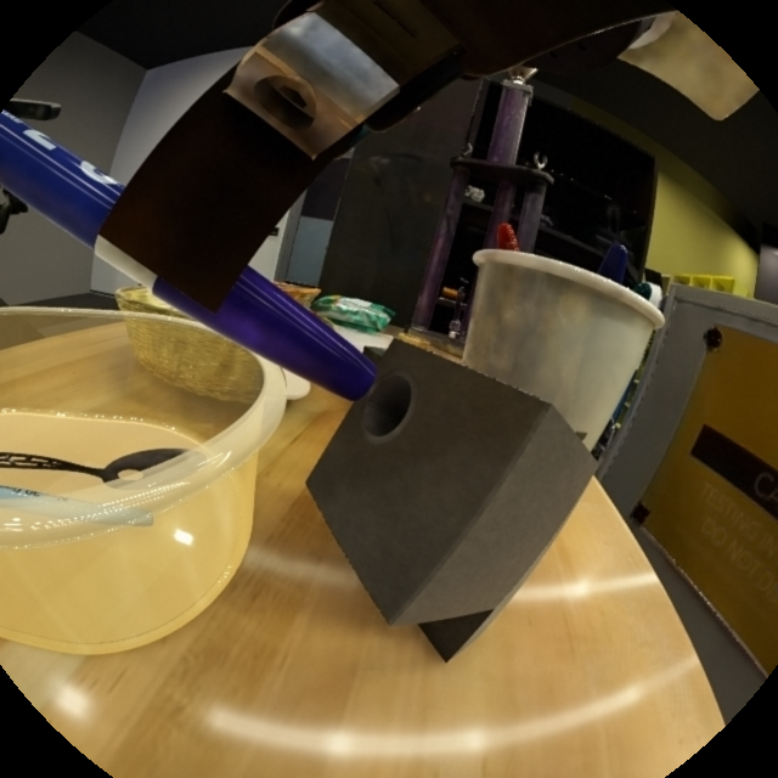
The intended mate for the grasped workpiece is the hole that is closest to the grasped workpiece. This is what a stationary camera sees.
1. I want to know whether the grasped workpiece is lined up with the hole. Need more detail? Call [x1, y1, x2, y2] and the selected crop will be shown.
[200, 240, 540, 580]
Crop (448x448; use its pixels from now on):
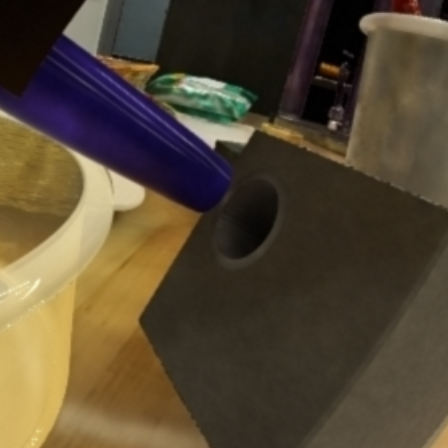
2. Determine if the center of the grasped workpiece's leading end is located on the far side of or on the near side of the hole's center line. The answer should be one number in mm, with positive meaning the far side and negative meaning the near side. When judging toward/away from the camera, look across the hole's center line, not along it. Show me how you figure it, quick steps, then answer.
Leading end at [210, 186], hole at [245, 218]
Gap along the axis ≈ 11.5 mm
Pushed straight in, it lands at [259, 214]
Its miss has a component of 10.7 px to the near side
Scale that way ≈ 3.44 px/mm
Offset = 10.7 / 3.44 = 3.1 mm
=> -3.1
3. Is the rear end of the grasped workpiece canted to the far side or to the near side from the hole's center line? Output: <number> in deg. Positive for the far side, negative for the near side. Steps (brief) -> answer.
Leading end at [210, 186]
20 mm back along its center line: [107, 120]
If it were straight, that would be at [104, 124]
The difference has a component of 1.0 px to the near side
At about 1.8 px/mm, that's 1.0 / 1.8 = 0.6 mm
Its rear end leans asin(0.6 / 20) = 2° that way, so its leading end points to the far side
=> -2
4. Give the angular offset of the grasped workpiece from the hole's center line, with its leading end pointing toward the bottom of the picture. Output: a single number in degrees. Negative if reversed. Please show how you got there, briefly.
Leading end at [210, 186]
20 mm back along its center line: [107, 120]
If it were straight, that would be at [104, 124]
The difference has a component of 5.1 px toward the top of the picture
At about 7.24 px/mm, that's 5.1 / 7.24 = 0.7 mm
Its rear end leans asin(0.7 / 20) = 2° that way, so its leading end points toward the bottom of the picture
=> +2
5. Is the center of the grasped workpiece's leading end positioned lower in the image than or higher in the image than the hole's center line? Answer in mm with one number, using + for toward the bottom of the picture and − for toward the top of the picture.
-1.8
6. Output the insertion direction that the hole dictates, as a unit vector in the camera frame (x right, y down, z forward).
[0.70, 0.42, 0.59]
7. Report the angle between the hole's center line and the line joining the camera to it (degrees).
53
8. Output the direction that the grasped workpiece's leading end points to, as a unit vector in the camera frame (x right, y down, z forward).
[0.66, 0.44, 0.61]
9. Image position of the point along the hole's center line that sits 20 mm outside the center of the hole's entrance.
[155, 168]
